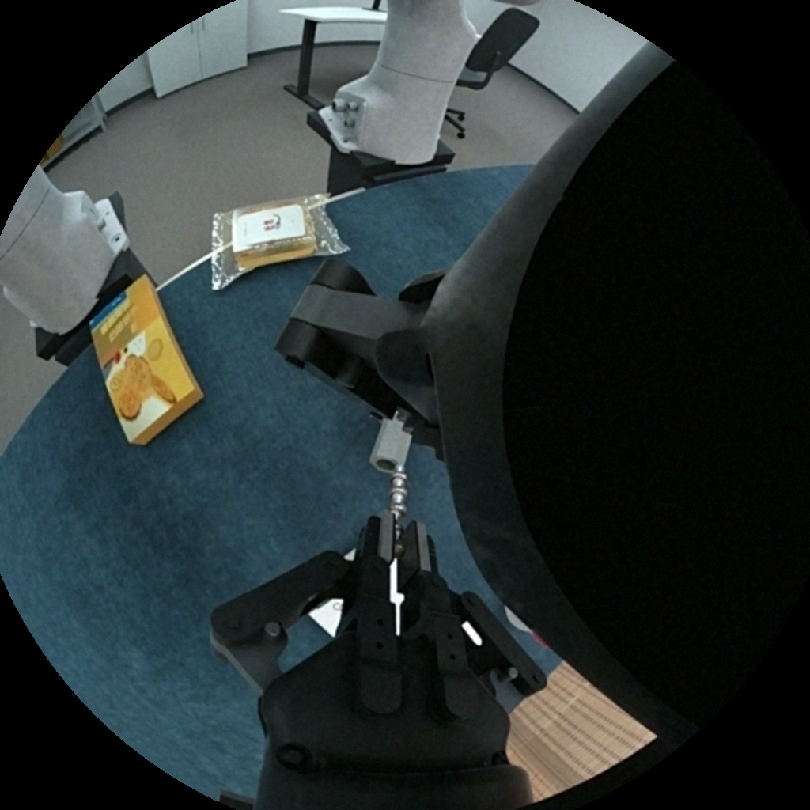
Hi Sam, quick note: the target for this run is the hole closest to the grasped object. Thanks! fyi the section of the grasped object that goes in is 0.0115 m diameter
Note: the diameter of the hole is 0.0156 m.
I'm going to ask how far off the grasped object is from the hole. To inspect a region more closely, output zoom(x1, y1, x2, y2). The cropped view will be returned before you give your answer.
zoom(350, 430, 450, 530)
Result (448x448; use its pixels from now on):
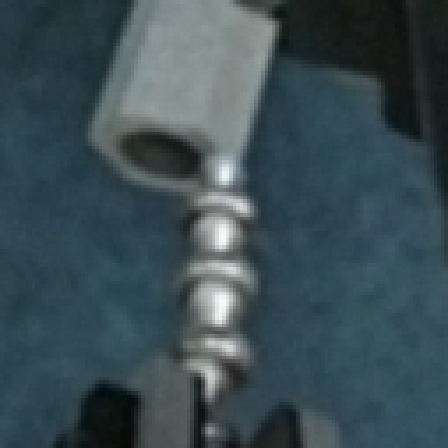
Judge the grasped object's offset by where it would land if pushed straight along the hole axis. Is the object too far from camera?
No
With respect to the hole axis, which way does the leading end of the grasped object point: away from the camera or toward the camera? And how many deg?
away, 27°
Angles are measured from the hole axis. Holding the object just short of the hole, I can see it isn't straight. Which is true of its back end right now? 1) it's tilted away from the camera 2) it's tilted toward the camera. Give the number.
2
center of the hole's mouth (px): [161, 155]
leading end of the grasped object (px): [221, 167]
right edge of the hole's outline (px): [207, 169]
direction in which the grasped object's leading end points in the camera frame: [0.02, -0.39, 0.92]
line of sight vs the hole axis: 61°
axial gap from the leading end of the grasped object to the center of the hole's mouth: 2.4 mm
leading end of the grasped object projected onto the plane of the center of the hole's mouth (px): [225, 154]
